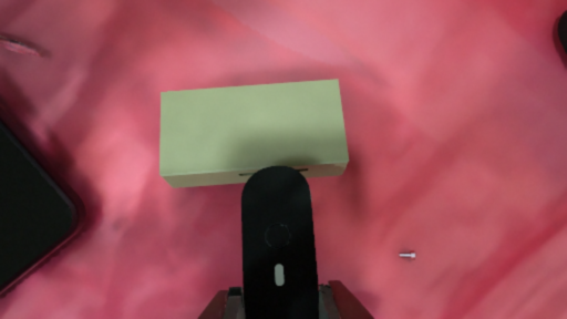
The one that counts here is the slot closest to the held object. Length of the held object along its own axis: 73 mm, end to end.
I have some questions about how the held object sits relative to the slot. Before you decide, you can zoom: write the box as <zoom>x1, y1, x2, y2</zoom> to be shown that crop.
<zoom>160, 69, 410, 319</zoom>
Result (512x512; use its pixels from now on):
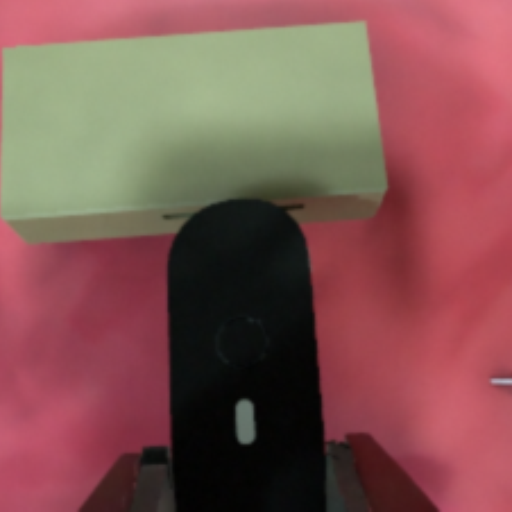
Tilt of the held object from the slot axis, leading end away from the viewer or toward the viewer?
Away
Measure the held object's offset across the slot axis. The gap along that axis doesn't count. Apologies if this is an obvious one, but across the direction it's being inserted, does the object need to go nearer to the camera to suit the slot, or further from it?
further
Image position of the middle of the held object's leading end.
[234, 200]
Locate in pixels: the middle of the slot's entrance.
[233, 211]
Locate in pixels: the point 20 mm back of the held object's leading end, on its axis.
[243, 362]
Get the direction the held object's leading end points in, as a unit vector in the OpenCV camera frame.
[-0.06, -0.93, 0.35]
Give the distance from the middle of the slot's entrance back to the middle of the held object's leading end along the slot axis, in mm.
1.1
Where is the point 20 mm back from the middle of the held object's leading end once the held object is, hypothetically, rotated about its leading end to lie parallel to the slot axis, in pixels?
[246, 363]
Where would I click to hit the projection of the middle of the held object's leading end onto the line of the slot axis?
[234, 219]
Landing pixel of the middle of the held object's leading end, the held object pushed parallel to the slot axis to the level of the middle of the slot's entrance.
[234, 192]
